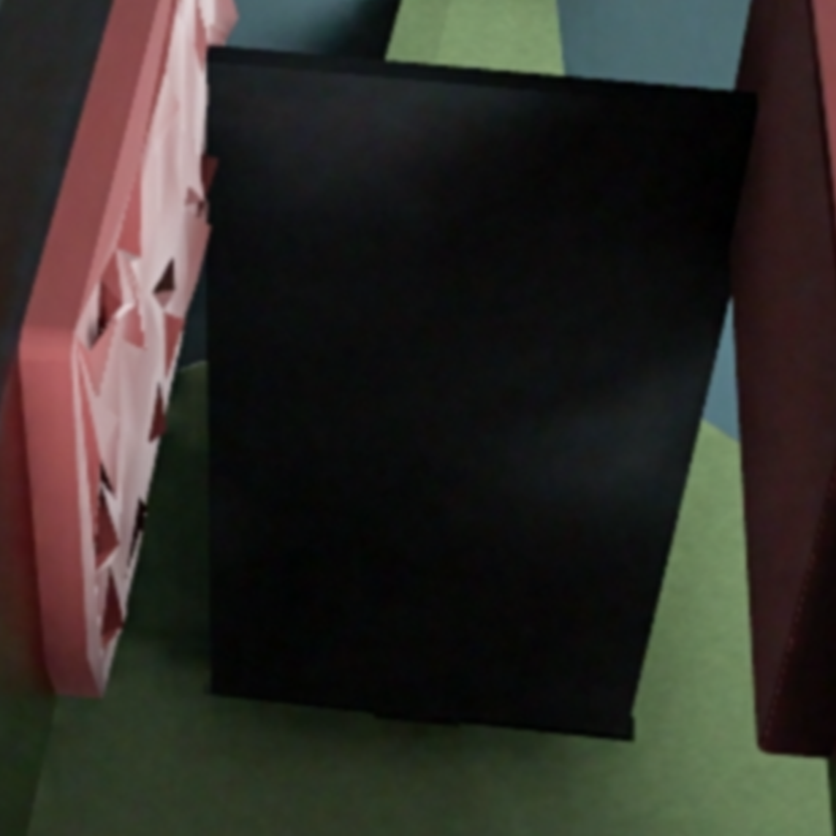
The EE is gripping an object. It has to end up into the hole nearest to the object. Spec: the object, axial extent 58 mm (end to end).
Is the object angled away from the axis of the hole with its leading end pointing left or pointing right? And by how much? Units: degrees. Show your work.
Leading end at (417, 712)
50 mm back along its center line: (477, 172)
If it were straight, that would be at (489, 162)
The difference has a component of 11.2 px left
At about 18.75 px/mm, that's 11.2 / 18.75 = 0.6 mm
Its back end leans asin(0.6 / 50) = 1° that way, so its leading end points right
Answer: 1° right
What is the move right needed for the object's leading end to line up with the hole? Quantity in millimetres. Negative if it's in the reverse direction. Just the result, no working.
0.0
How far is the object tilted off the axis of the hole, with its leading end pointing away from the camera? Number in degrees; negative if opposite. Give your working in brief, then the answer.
If it were straight, the object would be seen about 36° from end-on
It's seen about 35° from end-on
Its back end leans 36 - 35 = 1° closer to the camera, so its leading end points farther from the camera
Answer: 1
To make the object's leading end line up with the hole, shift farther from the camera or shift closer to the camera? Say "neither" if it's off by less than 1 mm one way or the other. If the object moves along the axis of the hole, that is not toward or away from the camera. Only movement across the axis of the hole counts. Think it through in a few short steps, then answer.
Leading end at (417, 712), hole at (420, 686)
Gap along the axis ≈ 0.1 mm
Pushed straight in, it lands at (416, 713)
Its miss has a component of 27.5 px closer to the camera
Scale that way ≈ 11.43 px/mm
Offset = 27.5 / 11.43 = 2.4 mm
Answer: farther
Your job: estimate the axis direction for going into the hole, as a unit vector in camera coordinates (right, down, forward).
[-0.04, 0.68, 0.73]
